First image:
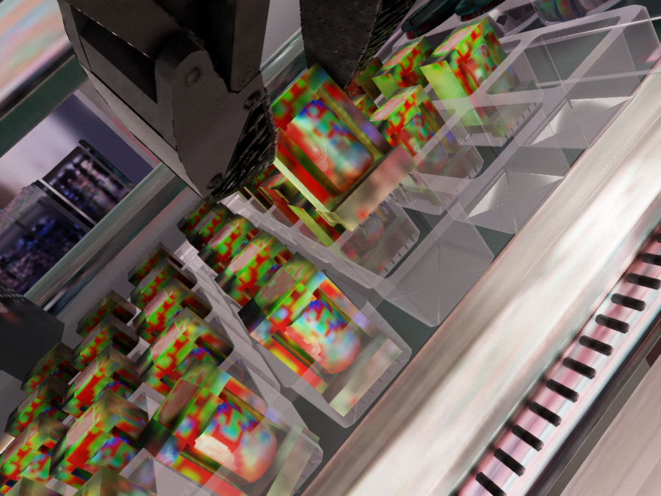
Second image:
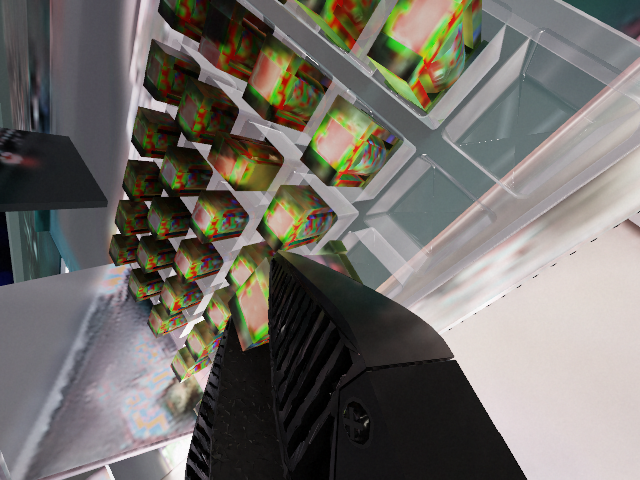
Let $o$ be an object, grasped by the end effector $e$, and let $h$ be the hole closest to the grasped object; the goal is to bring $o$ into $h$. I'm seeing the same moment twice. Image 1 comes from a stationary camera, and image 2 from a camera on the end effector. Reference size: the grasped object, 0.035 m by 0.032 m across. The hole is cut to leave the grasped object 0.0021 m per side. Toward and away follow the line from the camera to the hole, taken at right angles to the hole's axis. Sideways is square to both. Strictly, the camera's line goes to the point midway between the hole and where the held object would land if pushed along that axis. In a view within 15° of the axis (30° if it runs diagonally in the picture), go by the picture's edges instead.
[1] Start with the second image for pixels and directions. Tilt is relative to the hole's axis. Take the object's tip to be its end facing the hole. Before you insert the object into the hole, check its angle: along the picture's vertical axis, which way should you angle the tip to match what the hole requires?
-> Up

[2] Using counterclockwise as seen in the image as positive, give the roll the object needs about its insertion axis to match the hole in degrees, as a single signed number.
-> 4
